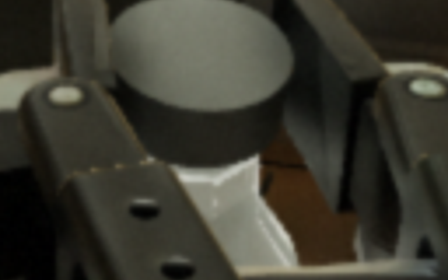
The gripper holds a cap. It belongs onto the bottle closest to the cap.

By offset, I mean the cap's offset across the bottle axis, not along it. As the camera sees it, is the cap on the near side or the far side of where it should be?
the near side
